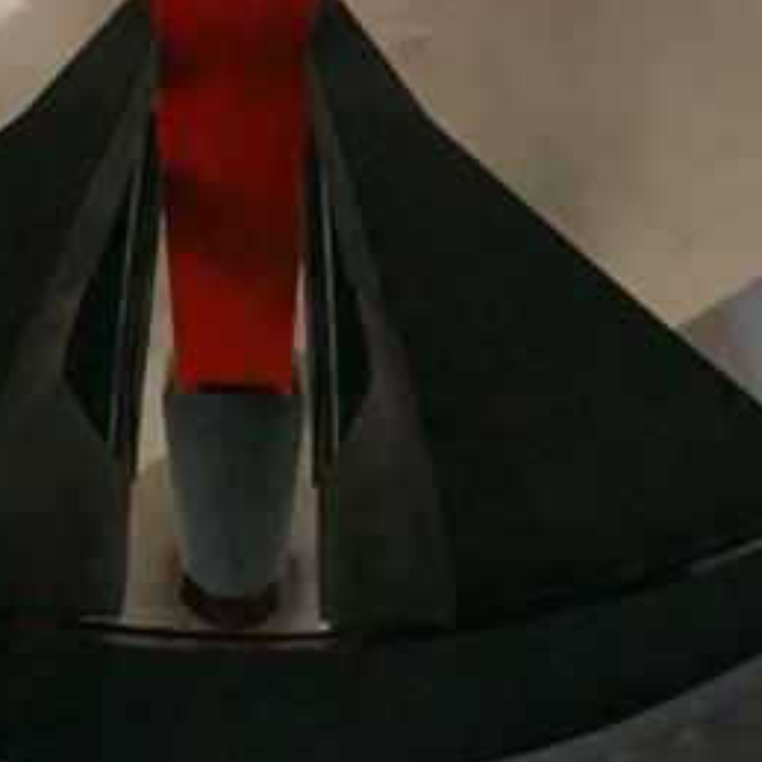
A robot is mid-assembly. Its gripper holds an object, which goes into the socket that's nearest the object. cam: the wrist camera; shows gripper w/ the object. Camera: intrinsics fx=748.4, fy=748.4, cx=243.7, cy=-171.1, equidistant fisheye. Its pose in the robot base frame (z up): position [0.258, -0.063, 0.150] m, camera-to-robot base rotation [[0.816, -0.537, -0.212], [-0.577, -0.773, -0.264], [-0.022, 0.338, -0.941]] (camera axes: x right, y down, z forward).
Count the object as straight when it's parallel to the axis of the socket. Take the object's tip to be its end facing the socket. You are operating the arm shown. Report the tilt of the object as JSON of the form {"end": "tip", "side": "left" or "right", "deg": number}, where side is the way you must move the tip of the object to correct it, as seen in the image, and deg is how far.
{"end": "tip", "side": "left", "deg": 3}
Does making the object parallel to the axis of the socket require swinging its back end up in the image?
No
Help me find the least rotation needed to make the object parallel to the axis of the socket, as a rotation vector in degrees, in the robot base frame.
[6, -5, -3]
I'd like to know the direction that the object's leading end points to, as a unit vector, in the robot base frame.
[-0.58, -0.81, 0.14]
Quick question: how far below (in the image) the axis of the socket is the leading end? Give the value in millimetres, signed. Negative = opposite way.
-6.5
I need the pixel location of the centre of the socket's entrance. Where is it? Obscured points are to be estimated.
(233,583)
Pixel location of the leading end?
(234,556)
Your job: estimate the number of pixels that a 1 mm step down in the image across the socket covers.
3.4
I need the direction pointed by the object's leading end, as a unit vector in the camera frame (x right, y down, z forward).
[-0.01, 0.98, 0.21]
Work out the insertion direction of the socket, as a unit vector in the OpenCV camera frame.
[-0.06, 0.94, 0.34]
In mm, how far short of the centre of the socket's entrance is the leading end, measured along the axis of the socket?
Unclear from nearly end-on: probably 0 to 15 mm. A look from the side would help.
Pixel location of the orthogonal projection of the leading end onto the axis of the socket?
(235,579)
